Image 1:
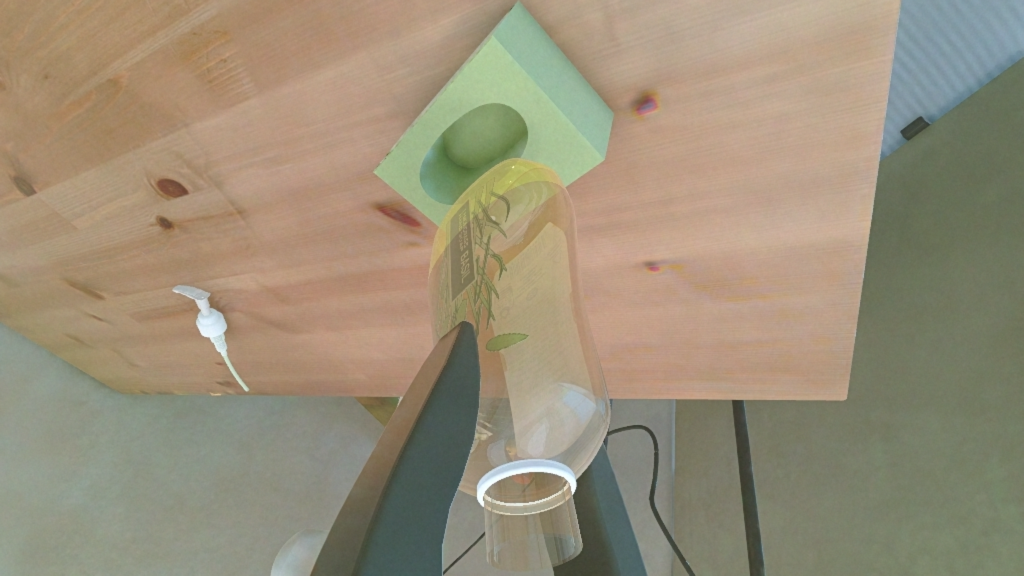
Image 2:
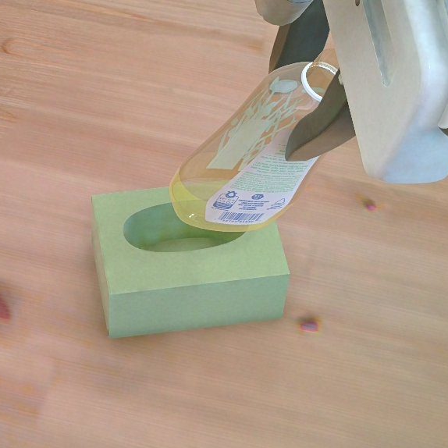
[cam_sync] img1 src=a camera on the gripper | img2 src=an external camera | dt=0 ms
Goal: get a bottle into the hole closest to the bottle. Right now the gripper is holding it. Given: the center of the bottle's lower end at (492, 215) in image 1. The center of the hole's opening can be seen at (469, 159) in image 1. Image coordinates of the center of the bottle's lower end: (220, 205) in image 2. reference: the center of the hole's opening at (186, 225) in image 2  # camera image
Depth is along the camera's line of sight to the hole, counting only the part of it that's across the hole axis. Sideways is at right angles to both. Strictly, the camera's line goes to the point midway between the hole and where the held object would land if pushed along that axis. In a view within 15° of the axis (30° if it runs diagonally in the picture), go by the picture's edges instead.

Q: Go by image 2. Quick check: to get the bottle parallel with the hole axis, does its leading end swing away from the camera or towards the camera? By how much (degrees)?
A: Towards, 3.9°

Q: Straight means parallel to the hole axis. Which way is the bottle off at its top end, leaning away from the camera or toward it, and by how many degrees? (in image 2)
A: Toward the camera, 3.9°

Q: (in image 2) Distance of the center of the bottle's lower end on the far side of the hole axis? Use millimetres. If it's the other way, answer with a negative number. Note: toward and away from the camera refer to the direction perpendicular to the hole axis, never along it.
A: -13.7

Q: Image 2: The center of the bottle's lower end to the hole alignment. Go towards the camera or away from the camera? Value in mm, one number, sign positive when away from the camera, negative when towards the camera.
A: 13.7

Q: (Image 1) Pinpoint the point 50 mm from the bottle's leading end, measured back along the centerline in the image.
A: (499, 284)

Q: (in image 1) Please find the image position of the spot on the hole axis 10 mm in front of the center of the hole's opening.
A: (463, 170)

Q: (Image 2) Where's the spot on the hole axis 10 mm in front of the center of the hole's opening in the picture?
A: (187, 215)

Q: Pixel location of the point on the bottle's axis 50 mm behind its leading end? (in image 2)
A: (256, 161)

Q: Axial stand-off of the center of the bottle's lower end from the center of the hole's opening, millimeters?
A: 40.4 mm

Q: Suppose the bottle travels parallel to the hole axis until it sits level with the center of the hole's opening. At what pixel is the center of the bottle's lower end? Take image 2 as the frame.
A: (215, 246)

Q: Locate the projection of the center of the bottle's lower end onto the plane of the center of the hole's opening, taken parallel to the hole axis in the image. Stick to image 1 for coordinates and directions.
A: (512, 168)
